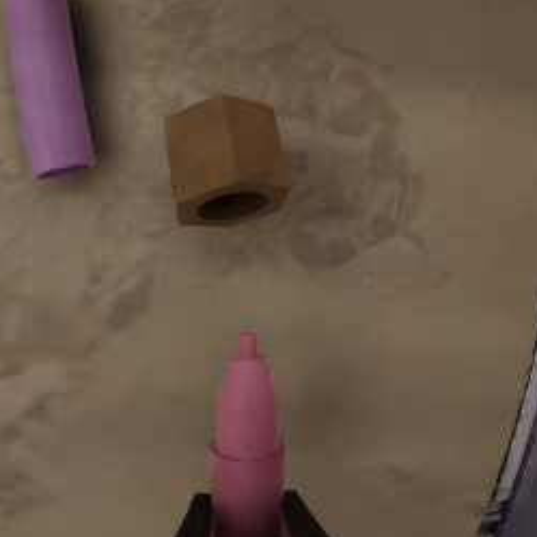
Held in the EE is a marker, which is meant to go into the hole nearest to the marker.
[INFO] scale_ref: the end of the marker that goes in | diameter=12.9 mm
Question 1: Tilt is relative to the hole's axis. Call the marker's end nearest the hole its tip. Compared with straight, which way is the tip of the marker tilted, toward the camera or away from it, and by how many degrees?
Toward the camera, 15.2°

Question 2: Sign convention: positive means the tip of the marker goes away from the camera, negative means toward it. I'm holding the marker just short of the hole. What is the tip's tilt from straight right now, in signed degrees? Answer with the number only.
-15.2

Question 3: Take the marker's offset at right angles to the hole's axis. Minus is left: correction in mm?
2 mm

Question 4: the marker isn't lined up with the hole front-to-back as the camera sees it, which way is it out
back, away from the camera

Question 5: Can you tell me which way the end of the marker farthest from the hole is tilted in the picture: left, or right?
Left
